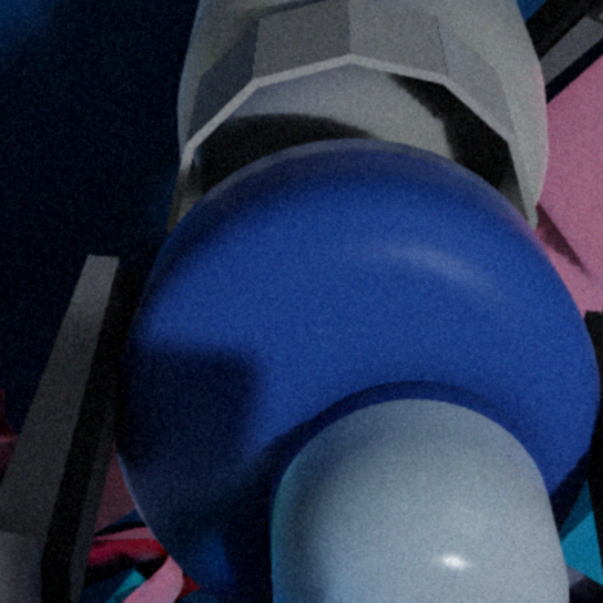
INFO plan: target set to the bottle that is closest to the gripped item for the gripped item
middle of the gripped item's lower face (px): (351, 343)
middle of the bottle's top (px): (352, 224)
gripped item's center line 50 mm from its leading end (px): (372, 565)
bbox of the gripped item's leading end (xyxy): [136, 138, 563, 536]
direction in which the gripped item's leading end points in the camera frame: [-0.04, -0.20, 0.98]
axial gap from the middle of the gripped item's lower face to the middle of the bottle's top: 13.0 mm
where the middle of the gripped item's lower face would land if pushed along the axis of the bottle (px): (350, 289)
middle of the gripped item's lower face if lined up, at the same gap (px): (355, 275)
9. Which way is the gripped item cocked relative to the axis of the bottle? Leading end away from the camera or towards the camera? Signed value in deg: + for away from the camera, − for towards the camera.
11
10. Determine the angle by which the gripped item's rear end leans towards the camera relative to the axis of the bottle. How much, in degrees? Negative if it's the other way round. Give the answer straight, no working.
11
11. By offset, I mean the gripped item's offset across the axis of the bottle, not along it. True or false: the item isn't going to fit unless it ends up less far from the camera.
True
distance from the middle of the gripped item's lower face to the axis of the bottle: 11.3 mm
